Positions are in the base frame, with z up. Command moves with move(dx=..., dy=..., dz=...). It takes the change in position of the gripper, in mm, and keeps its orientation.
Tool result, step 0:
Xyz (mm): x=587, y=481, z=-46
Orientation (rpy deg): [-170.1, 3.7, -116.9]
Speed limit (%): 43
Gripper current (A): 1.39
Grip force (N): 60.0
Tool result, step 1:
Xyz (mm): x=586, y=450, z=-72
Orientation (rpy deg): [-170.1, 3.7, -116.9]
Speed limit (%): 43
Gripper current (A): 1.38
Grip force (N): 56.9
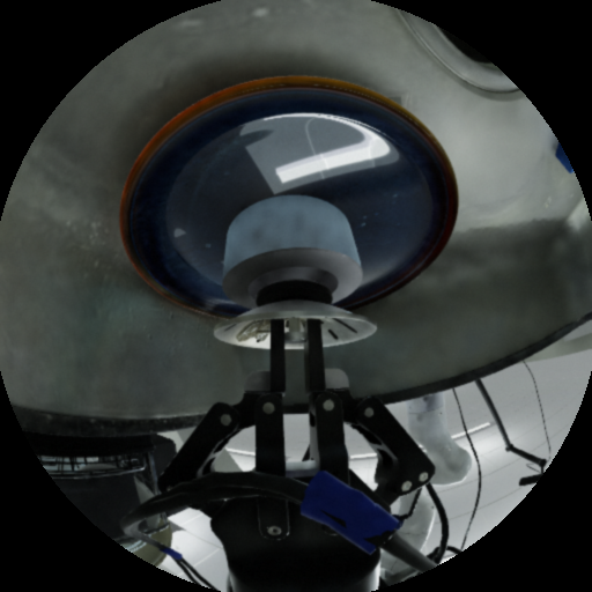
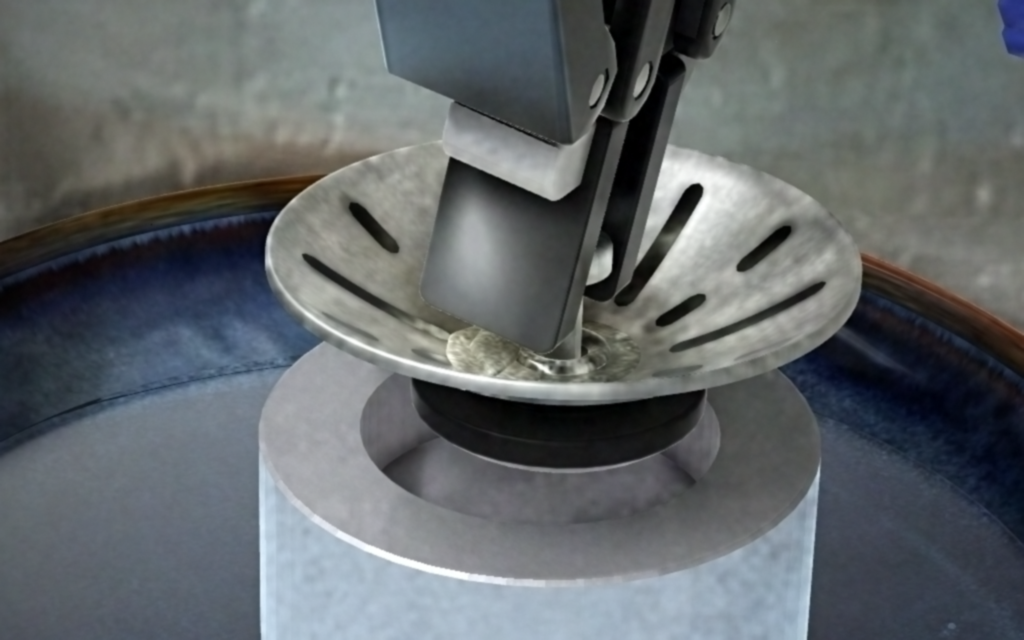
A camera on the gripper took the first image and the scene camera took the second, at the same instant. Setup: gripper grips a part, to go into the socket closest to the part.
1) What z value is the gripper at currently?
-72
